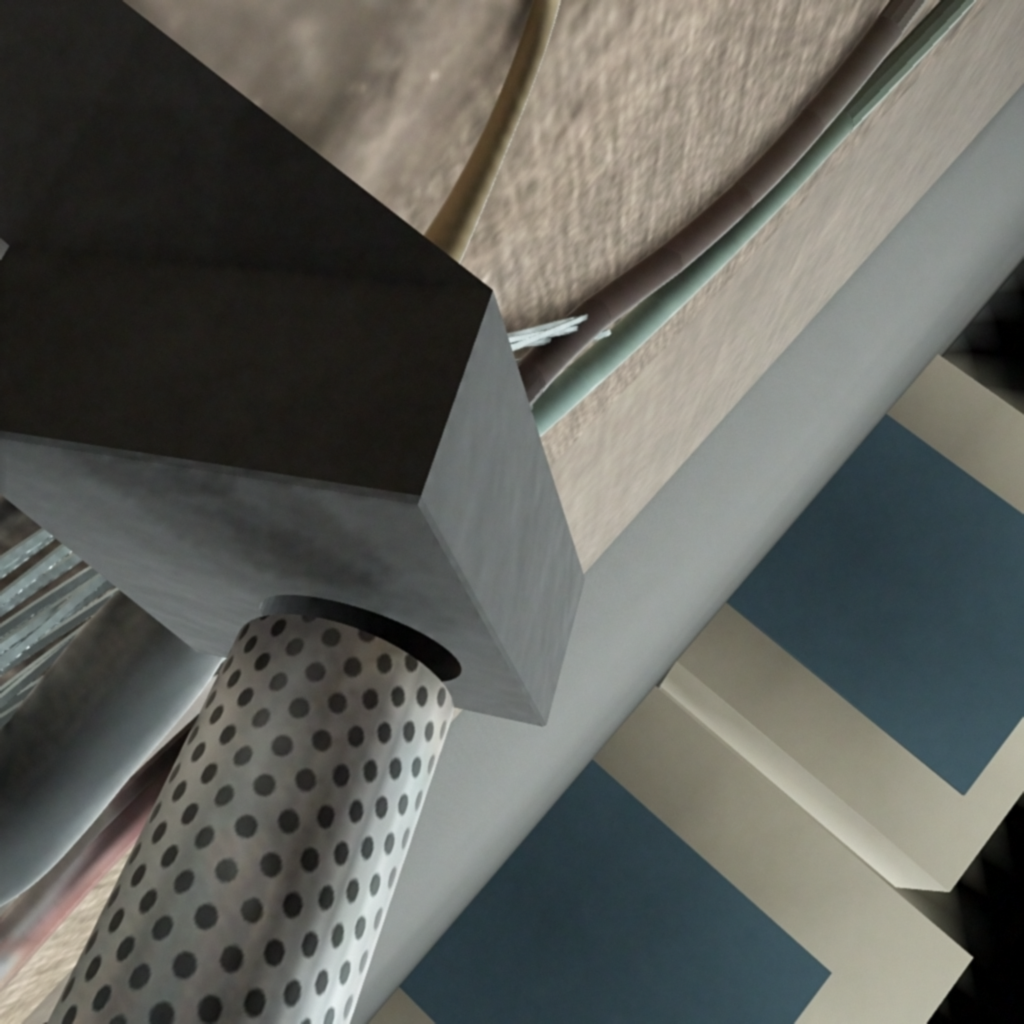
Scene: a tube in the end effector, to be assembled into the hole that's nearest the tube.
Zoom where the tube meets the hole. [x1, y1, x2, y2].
[110, 380, 730, 1000]
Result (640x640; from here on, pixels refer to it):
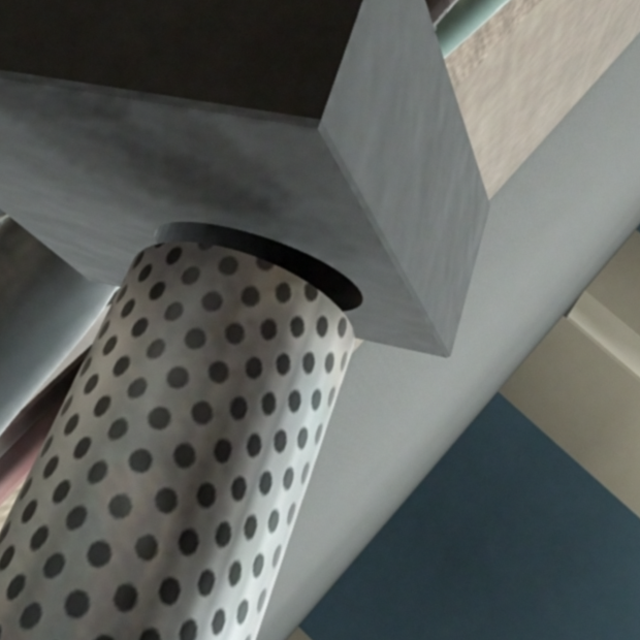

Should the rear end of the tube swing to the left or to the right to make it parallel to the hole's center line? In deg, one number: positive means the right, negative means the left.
+3

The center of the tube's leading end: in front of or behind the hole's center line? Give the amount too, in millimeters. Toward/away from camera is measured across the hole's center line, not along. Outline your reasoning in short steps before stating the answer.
Leading end at (242, 308), hole at (258, 269)
Gap along the axis ≈ 10.3 mm
Pushed straight in, it lands at (266, 241)
Its miss has a component of 29.0 px toward the viewer
Scale that way ≈ 1.9 px/mm
Offset = 29.0 / 1.9 = 15.3 mm
Answer: In front, 15.3 mm

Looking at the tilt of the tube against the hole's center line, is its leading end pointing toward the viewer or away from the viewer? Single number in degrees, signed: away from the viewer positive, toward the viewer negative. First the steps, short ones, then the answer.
If it were straight, the tube would be seen about 76° from end-on
It's seen about 66° from end-on
Its rear end leans 76 - 66 = 10° toward the viewer, so its leading end points away from the viewer
Answer: +10
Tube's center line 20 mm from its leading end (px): (187, 441)
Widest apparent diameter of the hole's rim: 219 px
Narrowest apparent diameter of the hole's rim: 60 px
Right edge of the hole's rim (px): (361, 304)
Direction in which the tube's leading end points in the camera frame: [0.27, -0.77, 0.58]
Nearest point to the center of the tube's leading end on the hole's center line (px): (236, 331)
